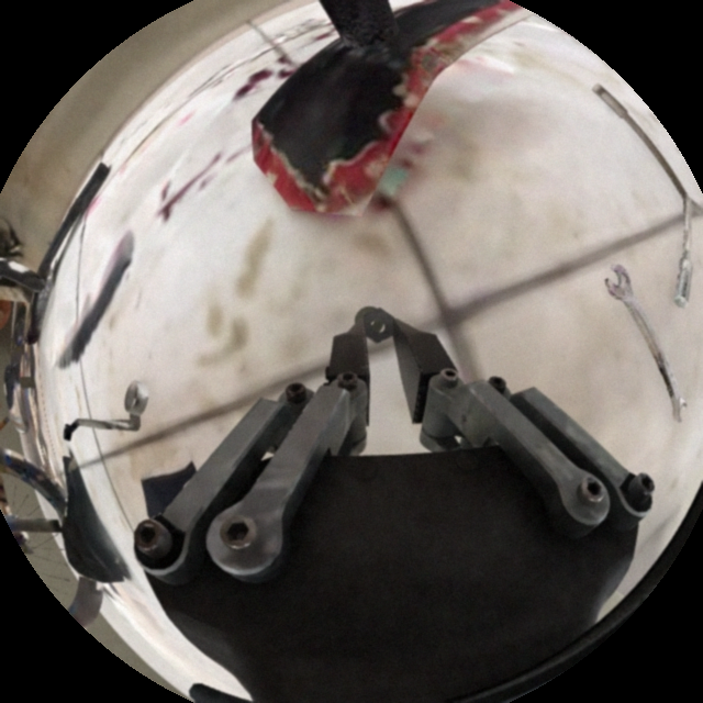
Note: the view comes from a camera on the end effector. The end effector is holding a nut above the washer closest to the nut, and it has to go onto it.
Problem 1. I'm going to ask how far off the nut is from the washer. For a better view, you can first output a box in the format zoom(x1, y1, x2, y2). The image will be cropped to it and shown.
zoom(310, 280, 420, 390)
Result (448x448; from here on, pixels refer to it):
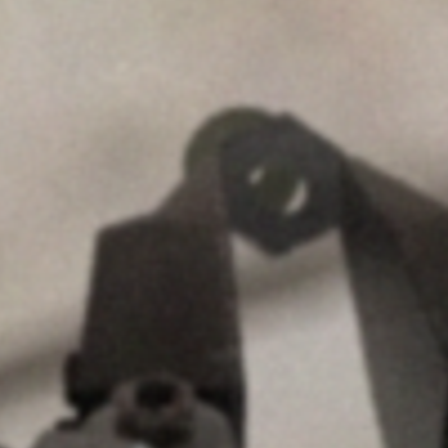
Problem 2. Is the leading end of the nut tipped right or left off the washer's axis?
Left
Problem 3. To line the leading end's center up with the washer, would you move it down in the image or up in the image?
Up
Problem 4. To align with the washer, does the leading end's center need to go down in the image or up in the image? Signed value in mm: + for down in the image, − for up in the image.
-4.3
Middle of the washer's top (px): [241, 165]
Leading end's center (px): [276, 191]
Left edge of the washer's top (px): [181, 167]
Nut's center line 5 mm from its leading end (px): [279, 186]
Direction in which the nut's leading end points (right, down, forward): [0.01, 0.05, 1.00]
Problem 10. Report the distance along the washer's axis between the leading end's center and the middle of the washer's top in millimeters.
Unclear when looking along the axis: about 0 to 13 mm. A look from the side would settle it.
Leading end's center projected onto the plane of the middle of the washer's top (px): [283, 197]
